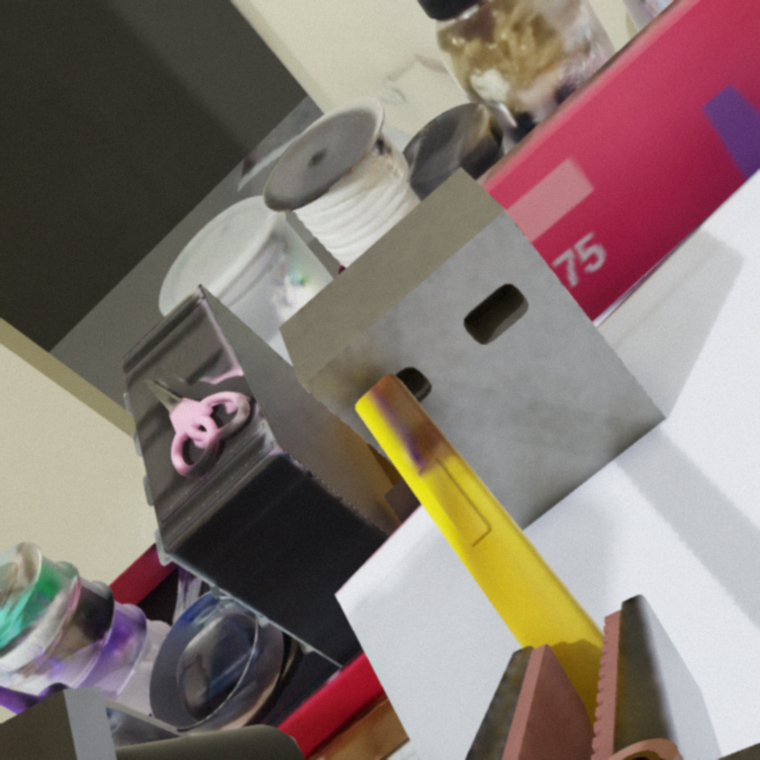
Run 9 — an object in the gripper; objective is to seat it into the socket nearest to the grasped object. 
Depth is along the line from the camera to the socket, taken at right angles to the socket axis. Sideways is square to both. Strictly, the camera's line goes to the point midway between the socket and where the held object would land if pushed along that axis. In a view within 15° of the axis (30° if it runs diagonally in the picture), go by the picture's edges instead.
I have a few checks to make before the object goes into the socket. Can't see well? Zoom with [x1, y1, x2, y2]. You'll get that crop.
[260, 300, 470, 510]
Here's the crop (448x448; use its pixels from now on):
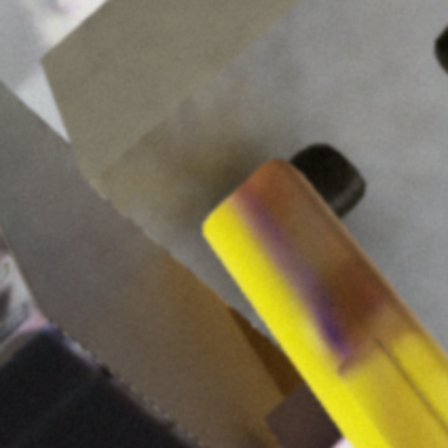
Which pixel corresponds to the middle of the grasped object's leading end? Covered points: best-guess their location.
(249, 199)
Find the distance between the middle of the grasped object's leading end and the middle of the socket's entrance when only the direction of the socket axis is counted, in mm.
3
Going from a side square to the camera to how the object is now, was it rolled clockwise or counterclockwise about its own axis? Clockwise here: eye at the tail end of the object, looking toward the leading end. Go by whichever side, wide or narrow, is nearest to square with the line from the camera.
counterclockwise
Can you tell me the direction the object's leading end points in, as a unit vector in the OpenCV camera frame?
[-0.41, -0.53, 0.74]
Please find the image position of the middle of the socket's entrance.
(297, 205)
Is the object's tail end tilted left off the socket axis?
no
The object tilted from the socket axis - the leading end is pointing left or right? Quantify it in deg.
7° left
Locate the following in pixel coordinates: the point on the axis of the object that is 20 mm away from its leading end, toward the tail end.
(320, 293)
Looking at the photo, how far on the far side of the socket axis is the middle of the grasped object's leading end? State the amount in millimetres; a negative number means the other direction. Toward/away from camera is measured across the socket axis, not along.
-6
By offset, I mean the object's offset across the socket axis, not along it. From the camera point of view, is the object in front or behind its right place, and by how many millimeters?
In front, 6 mm
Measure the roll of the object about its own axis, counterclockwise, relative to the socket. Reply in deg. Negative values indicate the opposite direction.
1
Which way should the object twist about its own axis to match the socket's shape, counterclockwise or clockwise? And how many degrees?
1° clockwise
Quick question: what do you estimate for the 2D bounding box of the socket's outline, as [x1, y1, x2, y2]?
[216, 133, 376, 273]
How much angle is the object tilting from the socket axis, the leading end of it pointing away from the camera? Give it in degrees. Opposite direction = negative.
-6
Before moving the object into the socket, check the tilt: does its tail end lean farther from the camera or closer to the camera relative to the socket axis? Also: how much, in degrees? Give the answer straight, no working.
6° farther
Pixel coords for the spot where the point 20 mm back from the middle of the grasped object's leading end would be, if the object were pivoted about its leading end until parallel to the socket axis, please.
(295, 292)
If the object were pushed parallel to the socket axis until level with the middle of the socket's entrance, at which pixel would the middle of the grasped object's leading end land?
(243, 188)
